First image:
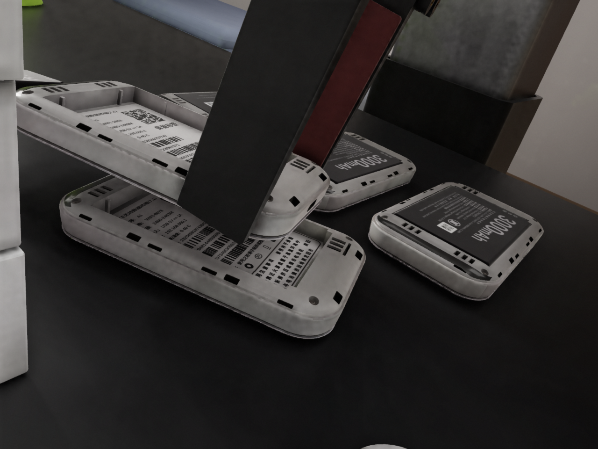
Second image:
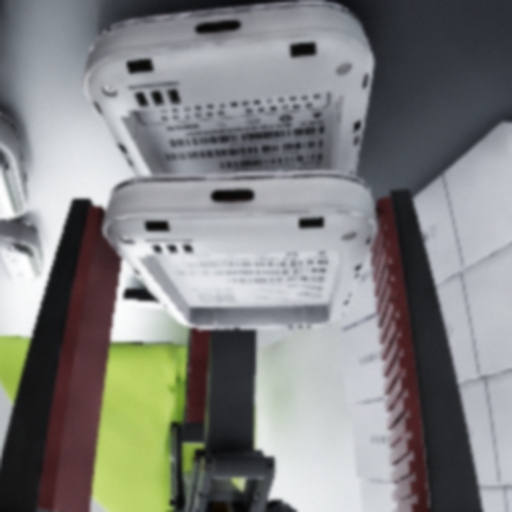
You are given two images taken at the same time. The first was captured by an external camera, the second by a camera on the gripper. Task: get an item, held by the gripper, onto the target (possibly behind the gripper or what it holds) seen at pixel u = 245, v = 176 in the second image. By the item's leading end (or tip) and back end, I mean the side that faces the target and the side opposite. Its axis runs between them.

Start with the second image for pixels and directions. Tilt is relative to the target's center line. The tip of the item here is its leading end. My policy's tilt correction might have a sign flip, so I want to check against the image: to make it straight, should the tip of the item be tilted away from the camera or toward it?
The tip should be tilted toward the camera.
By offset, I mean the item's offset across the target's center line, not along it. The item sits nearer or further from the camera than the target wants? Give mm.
Further, 23.4 mm.
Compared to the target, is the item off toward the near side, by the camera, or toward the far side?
Toward the far side, 23.4 mm.
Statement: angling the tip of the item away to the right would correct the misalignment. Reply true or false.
false
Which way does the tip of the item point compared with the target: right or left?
Right
